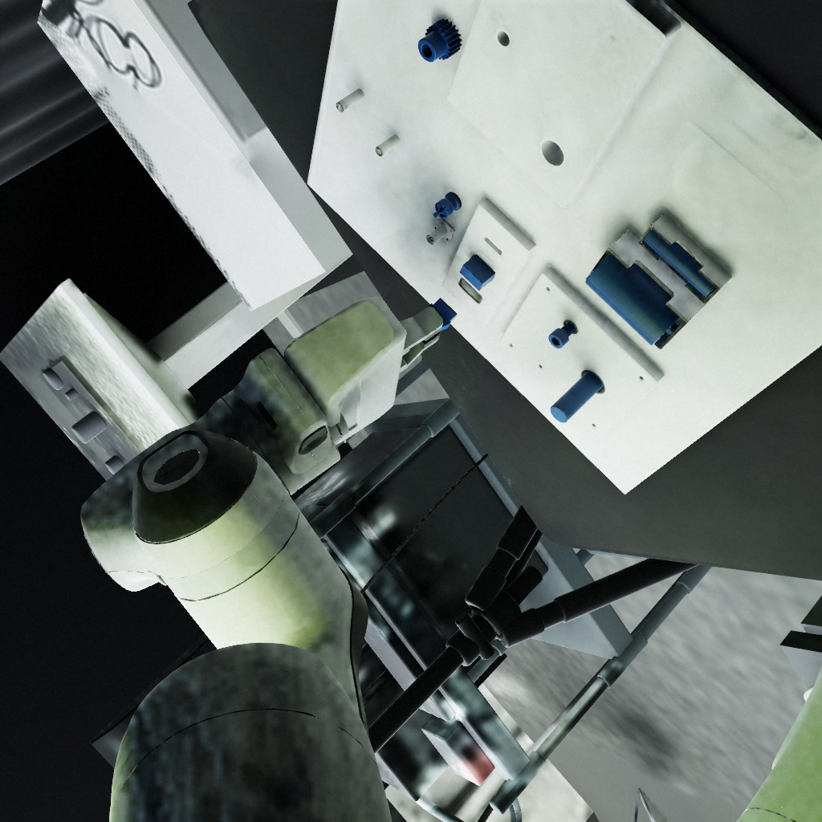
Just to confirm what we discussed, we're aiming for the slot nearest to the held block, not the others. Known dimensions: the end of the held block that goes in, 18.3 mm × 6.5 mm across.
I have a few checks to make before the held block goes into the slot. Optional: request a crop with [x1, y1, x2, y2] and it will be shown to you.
[420, 260, 520, 360]
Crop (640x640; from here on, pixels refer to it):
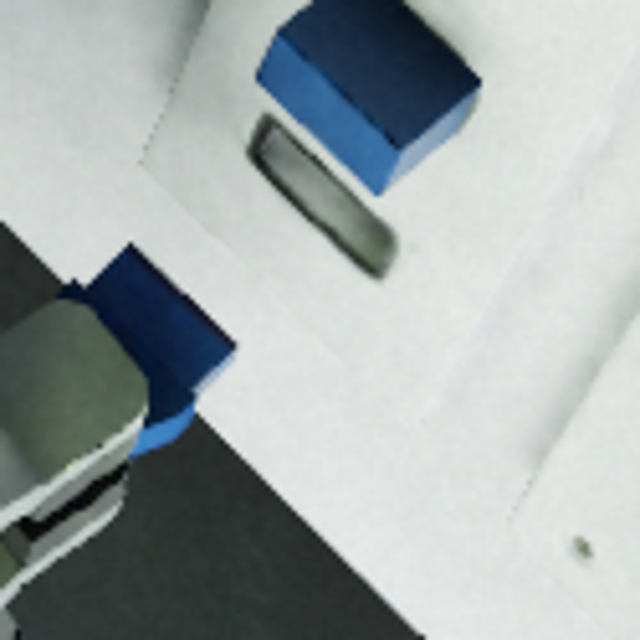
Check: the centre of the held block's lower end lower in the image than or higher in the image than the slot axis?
Higher
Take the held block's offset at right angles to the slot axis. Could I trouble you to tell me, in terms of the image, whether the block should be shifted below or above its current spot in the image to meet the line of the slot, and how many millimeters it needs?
Below, 1 mm
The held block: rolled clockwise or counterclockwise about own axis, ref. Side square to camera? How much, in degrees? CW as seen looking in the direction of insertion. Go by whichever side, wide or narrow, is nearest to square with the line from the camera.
Counterclockwise, 10°
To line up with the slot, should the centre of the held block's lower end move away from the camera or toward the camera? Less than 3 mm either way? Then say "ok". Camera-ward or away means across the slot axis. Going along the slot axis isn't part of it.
ok
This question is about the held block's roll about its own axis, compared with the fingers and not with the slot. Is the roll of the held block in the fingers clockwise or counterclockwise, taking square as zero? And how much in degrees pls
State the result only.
0°
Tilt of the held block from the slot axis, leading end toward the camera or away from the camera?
Toward
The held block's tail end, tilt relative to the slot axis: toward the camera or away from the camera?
Away
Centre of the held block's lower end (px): [182, 302]
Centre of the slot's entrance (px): [322, 198]
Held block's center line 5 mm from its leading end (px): [154, 329]
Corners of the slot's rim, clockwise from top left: [271, 121], [391, 239], [373, 274], [253, 157]
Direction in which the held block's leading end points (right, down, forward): [0.70, -0.68, 0.21]
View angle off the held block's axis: 72°
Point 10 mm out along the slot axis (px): [268, 244]
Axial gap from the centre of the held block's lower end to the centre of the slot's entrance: 23 mm
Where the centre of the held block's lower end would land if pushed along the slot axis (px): [309, 195]
